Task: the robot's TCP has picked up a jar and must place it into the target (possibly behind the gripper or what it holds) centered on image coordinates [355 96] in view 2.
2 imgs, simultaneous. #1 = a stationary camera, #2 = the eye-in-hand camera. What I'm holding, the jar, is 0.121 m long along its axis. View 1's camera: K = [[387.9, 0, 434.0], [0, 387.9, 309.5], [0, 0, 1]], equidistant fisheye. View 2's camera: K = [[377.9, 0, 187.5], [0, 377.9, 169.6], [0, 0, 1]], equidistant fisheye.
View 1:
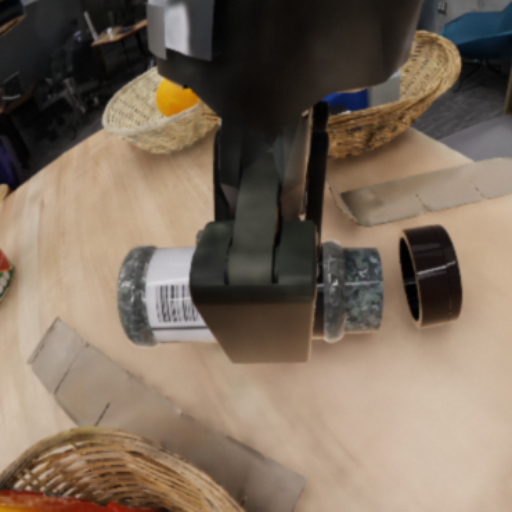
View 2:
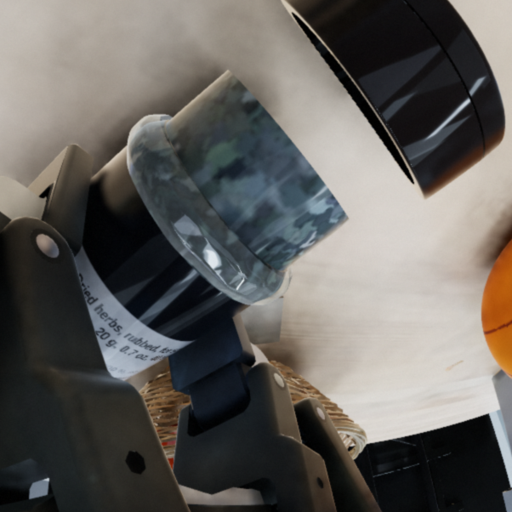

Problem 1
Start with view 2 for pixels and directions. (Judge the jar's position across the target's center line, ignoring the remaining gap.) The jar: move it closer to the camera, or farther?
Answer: Closer

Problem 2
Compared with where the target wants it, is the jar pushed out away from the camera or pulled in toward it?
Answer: Pushed out

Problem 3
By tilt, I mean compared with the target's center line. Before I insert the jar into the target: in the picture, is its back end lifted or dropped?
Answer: Dropped

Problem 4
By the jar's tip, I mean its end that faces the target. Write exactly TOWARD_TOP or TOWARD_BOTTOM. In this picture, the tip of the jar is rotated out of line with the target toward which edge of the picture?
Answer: TOWARD_TOP

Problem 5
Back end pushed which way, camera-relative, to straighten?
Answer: Away from the camera.

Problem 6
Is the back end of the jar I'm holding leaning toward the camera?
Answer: Yes.
